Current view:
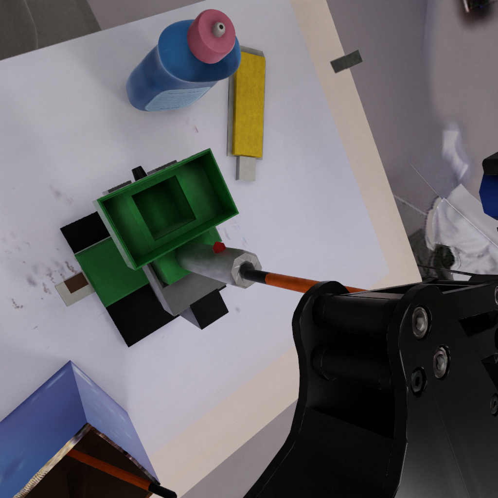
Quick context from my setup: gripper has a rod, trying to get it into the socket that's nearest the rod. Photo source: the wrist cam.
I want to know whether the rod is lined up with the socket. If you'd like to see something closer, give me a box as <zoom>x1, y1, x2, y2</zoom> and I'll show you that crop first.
<zoom>190, 230, 290, 330</zoom>
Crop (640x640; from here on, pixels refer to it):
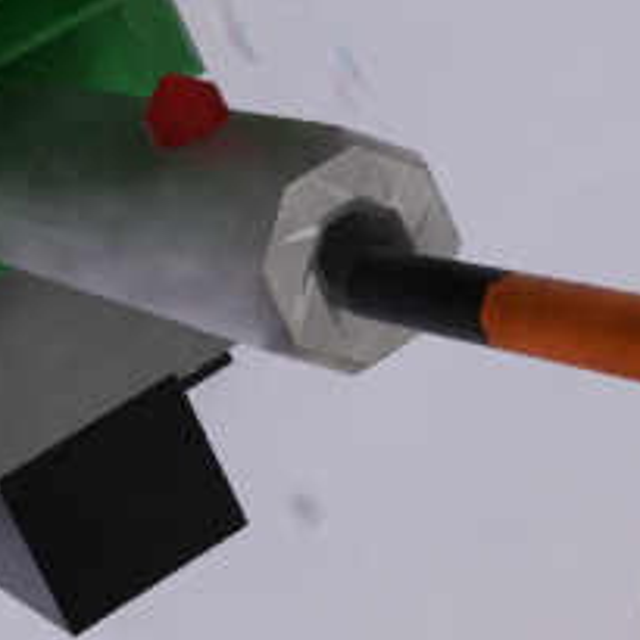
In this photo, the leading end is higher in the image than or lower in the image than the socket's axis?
Lower
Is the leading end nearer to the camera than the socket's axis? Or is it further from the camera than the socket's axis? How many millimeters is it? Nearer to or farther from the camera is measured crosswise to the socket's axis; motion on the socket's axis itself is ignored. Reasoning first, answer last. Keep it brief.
Leading end at (361, 281), socket at (363, 255)
Gap along the axis ≈ 5.8 mm
Pushed straight in, it lands at (334, 274)
Its miss has a component of 23.6 px nearer to the camera
Scale that way ≈ 8.82 px/mm
Offset = 23.6 / 8.82 = 2.7 mm
Answer: Nearer, 2.7 mm
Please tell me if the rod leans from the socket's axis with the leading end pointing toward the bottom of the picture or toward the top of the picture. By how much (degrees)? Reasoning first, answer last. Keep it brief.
Leading end at (361, 281)
30 mm back along its center line: (530, 315)
If it were straight, that would be at (520, 322)
The difference has a component of 8.8 px toward the top of the picture
At about 11.4 px/mm, that's 8.8 / 11.4 = 0.8 mm
Its tail end leans asin(0.8 / 30) = 2° that way, so its leading end points toward the bottom of the picture
Answer: Down, 2°
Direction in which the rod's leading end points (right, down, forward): [-0.50, -0.05, 0.87]
